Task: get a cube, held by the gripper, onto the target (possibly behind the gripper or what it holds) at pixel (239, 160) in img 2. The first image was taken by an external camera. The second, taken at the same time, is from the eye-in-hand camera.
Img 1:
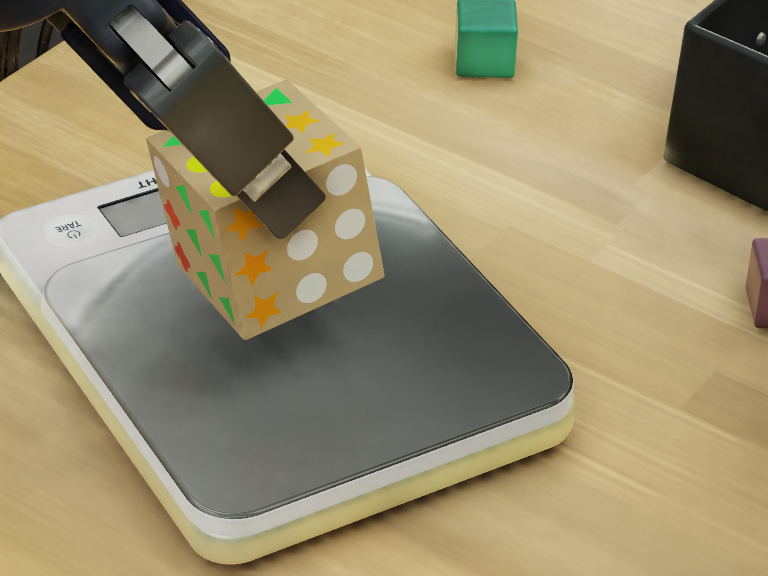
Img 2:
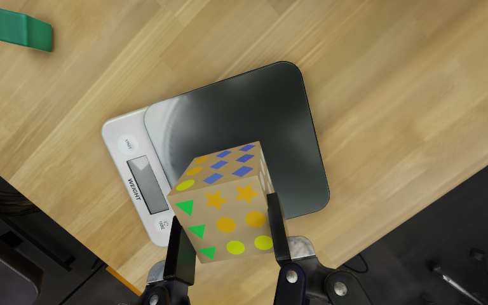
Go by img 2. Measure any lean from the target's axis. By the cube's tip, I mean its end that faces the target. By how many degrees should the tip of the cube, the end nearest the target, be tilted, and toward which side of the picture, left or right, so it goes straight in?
2° to the left
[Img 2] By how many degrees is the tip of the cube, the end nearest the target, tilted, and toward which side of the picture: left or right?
2° to the right
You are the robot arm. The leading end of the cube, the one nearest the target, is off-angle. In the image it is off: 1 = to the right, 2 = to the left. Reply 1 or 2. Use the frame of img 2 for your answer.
1
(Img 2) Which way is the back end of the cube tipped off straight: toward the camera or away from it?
The back end is tipped away from the camera.
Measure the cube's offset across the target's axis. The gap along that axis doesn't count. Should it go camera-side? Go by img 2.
Yes.
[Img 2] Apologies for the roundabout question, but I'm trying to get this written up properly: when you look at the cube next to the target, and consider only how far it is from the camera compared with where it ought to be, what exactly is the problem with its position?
It's too far from the camera
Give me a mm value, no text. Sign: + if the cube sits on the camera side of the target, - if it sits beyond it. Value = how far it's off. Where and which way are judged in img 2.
-9
